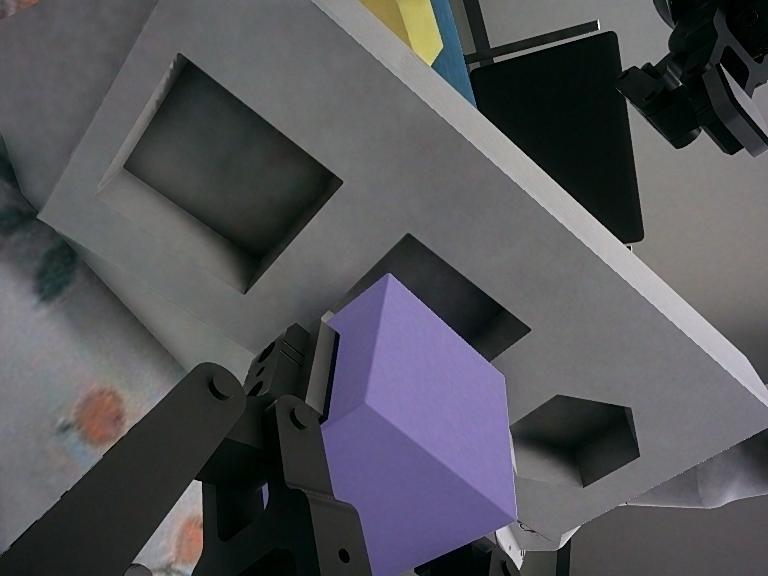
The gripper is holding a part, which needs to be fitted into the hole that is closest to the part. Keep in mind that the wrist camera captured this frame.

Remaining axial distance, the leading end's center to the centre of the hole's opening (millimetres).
9 mm
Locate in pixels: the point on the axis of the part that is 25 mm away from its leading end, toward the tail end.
[379, 429]
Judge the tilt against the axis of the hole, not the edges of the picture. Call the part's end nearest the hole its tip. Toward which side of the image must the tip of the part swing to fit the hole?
Left
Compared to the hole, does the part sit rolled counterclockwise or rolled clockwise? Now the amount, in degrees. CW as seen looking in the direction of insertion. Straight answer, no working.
5° clockwise
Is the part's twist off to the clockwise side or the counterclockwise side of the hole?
clockwise
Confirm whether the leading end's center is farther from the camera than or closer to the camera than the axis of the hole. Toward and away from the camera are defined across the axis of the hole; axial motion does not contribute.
farther
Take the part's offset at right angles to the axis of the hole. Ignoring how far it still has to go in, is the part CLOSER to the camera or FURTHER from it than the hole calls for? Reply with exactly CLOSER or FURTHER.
FURTHER
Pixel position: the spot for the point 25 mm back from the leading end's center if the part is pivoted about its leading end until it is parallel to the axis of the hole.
[383, 430]
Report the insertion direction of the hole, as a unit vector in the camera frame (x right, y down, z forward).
[0.07, -0.56, 0.82]
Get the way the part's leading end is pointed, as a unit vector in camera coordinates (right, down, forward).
[0.11, -0.56, 0.82]
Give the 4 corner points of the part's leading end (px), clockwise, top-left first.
[276, 360], [388, 271], [505, 376], [389, 446]
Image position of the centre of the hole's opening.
[415, 332]
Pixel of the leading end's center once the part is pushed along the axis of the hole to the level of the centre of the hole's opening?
[390, 348]
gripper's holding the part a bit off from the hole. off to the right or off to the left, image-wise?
to the left
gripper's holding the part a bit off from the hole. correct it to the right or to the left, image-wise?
to the right
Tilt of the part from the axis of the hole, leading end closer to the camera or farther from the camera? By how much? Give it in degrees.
0°
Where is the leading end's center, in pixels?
[388, 368]
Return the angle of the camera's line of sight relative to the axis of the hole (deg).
39
